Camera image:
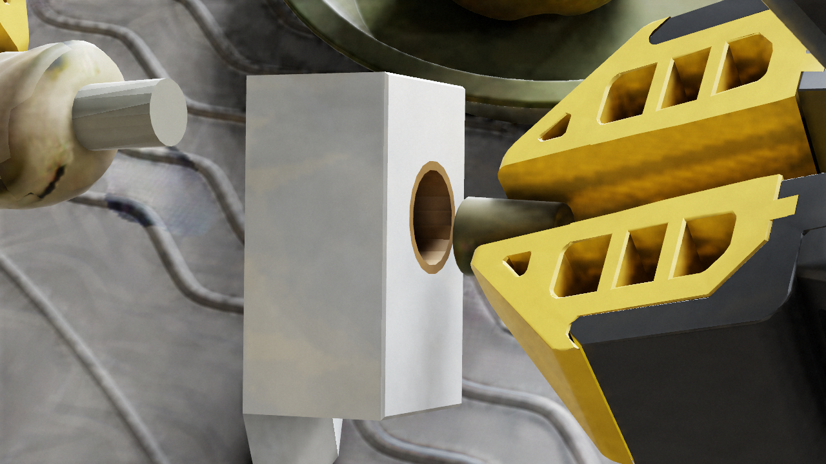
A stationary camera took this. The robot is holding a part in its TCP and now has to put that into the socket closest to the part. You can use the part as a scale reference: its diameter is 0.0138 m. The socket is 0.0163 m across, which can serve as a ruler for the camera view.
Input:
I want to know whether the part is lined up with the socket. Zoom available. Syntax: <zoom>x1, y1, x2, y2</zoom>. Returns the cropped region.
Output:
<zoom>320, 100, 580, 360</zoom>
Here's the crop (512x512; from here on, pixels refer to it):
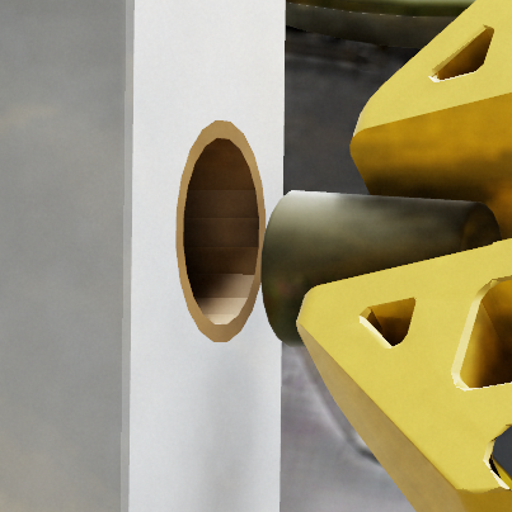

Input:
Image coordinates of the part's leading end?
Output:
[290, 268]

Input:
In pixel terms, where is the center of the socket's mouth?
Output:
[222, 231]

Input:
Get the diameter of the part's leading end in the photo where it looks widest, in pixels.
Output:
156 px

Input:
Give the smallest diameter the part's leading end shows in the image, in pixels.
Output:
62 px

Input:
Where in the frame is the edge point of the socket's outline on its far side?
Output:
[259, 232]

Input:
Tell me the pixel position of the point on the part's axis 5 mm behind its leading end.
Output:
[342, 269]

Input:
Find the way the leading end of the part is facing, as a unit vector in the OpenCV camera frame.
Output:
[-0.91, -0.02, 0.42]

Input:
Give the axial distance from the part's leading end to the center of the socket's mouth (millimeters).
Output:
4.2 mm

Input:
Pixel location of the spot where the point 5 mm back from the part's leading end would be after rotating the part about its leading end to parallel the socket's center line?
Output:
[342, 269]

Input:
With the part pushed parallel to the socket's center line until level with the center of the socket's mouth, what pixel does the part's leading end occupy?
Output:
[247, 268]

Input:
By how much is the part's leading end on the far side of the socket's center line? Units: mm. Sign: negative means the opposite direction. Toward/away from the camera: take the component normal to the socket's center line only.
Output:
+5.5

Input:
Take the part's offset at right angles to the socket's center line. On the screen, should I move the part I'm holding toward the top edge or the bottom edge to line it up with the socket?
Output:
top

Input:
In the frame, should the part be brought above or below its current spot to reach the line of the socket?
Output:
Above

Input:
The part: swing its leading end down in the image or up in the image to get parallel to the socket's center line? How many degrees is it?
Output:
Down, 1 degree
